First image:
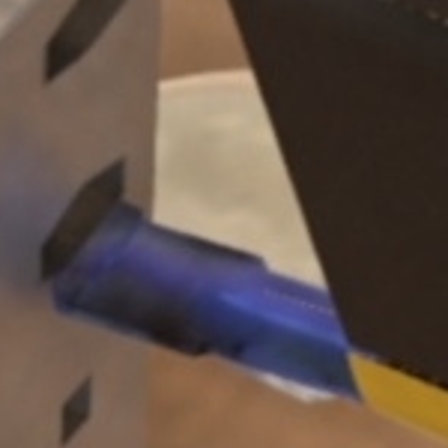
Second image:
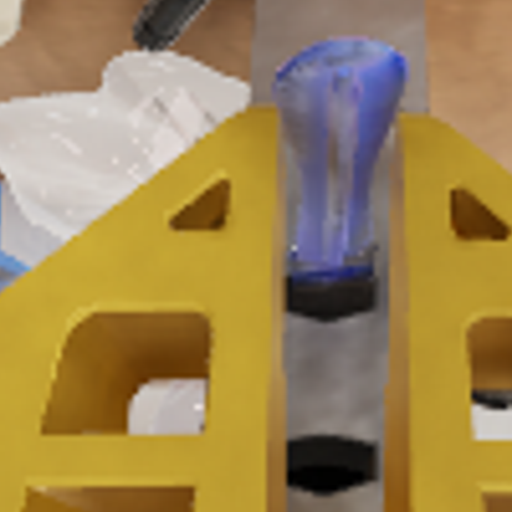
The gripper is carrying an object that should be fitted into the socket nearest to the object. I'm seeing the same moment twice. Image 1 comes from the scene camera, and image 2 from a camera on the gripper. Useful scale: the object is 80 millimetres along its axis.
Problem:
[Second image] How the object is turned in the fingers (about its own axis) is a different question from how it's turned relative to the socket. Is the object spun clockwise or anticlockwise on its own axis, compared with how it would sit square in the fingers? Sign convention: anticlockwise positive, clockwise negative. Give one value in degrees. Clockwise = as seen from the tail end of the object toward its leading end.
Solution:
7
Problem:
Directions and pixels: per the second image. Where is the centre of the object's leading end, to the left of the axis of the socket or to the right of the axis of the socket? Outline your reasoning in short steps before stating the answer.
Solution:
Leading end at (332, 272), socket at (326, 295)
Gap along the axis ≈ 0.8 mm
Pushed straight in, it lands at (332, 274)
Its miss has a component of 5.8 px to the right
Scale that way ≈ 7.22 px/mm
Offset = 5.8 / 7.22 = 0.8 mm
Final answer: Right
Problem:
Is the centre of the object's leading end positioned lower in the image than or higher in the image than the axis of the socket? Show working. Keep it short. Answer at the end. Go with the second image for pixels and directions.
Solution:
Leading end at (332, 272), socket at (326, 295)
Gap along the axis ≈ 0.8 mm
Pushed straight in, it lands at (332, 274)
Its miss has a component of 21.9 px toward the top of the picture
Scale that way ≈ 7.45 px/mm
Offset = 21.9 / 7.45 = 2.9 mm
Final answer: Higher
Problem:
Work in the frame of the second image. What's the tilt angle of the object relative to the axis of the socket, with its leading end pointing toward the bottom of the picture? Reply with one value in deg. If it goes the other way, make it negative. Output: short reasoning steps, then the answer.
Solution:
Leading end at (332, 272)
50 mm back along its center line: (338, 172)
If it were straight, that would be at (338, 143)
The difference has a component of 28.5 px toward the bottom of the picture
At about 9.74 px/mm, that's 28.5 / 9.74 = 2.9 mm
Its tail end leans asin(2.9 / 50) = 3° that way, so its leading end points toward the top of the picture
Final answer: -3
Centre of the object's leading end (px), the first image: (85, 255)
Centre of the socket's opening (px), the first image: (82, 218)
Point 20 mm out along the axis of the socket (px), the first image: (300, 303)
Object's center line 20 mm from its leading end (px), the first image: (303, 329)
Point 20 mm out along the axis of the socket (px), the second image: (327, 256)
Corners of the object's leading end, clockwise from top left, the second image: (290, 266), (371, 256), (374, 278), (292, 288)
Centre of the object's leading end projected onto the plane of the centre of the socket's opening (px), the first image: (76, 251)
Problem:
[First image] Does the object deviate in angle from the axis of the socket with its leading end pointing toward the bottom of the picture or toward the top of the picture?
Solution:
Down
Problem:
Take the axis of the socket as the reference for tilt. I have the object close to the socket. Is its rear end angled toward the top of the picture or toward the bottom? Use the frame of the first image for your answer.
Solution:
Top
